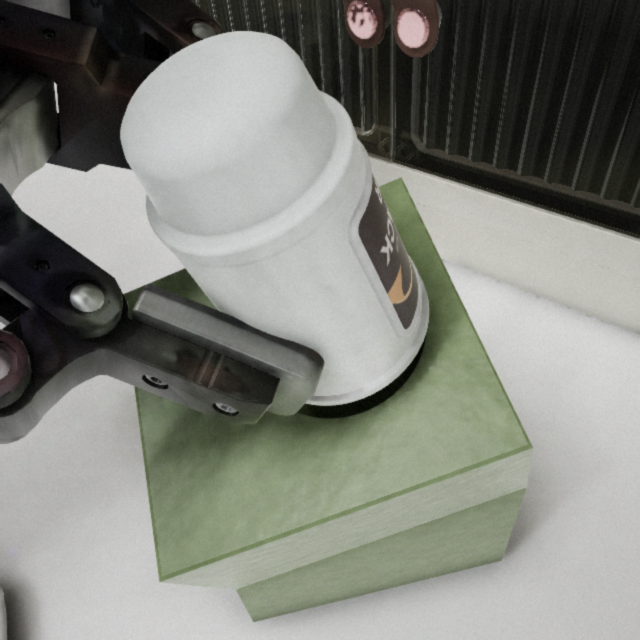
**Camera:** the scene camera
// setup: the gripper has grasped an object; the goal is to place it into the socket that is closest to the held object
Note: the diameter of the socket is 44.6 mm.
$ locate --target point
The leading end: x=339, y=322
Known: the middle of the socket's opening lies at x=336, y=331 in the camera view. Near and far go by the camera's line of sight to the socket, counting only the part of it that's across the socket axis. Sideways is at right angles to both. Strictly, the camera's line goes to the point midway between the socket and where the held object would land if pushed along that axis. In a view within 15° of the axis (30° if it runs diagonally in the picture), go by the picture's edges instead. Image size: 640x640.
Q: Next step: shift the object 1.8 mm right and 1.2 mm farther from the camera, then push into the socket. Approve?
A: No. That move goes the wrong way. Tilt the object's tail end 6.4° closer to the camera, pivoting on its leading end. Shift the object 1.8 mm left and 1.2 mm farther from the camera. Then guide it straight in.
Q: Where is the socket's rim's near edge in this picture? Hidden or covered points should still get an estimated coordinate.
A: x=378, y=405
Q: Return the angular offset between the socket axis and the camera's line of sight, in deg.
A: 29.0
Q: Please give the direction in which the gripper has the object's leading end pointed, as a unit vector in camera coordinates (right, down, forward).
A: [0.34, 0.50, 0.80]
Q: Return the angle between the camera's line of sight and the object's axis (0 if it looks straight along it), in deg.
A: 36.0
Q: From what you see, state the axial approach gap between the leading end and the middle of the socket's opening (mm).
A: 5.0
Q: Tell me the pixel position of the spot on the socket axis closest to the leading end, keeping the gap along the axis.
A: x=330, y=322
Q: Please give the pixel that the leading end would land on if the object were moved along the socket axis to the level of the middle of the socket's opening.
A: x=344, y=331
